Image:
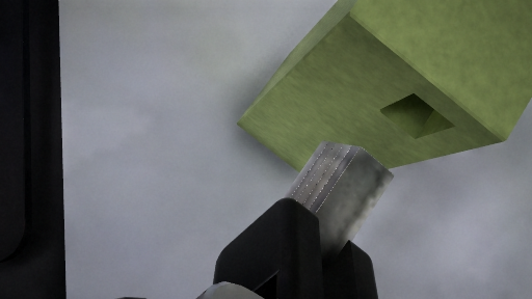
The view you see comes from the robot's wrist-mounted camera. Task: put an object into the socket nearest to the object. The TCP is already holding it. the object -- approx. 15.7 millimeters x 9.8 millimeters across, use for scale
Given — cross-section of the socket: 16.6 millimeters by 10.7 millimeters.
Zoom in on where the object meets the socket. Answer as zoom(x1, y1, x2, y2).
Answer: zoom(310, 20, 530, 240)
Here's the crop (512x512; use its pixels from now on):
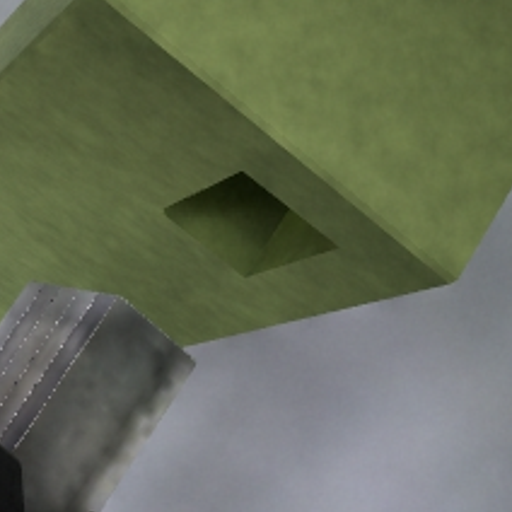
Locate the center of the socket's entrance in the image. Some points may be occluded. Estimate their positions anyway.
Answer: (243, 228)
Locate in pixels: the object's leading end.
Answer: (111, 316)
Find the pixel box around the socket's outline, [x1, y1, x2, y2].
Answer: [159, 169, 339, 278]
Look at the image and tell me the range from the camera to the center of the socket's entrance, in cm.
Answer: 12.2 cm
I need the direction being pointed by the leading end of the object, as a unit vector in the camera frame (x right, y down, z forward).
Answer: [0.57, -0.80, 0.17]
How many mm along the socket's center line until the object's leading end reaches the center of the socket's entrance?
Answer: 14 mm
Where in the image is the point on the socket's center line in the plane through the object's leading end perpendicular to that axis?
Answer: (163, 351)
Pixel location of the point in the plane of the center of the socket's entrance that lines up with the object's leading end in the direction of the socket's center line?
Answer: (193, 194)
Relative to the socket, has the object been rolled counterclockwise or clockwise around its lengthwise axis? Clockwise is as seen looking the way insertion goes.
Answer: Clockwise
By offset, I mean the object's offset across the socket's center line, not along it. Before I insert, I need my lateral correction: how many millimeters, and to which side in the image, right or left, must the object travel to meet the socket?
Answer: 5 mm, right
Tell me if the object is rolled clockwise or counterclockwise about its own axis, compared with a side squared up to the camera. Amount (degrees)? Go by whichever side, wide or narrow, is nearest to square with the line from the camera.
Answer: Clockwise, 30°
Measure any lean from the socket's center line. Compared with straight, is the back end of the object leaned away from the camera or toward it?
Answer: Away from the camera
